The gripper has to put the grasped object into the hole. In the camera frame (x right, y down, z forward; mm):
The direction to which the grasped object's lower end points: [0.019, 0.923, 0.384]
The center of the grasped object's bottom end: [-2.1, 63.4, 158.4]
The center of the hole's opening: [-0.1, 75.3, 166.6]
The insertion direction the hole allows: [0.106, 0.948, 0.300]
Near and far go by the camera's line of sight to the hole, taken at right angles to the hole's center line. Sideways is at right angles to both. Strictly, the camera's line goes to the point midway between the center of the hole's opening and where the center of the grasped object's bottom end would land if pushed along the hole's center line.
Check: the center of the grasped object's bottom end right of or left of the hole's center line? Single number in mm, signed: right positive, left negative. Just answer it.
-1

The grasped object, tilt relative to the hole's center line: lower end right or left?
left

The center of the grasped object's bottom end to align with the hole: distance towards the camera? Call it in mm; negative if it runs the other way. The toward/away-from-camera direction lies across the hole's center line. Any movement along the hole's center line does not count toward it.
-4

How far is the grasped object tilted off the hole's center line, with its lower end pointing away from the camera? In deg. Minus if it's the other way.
+6
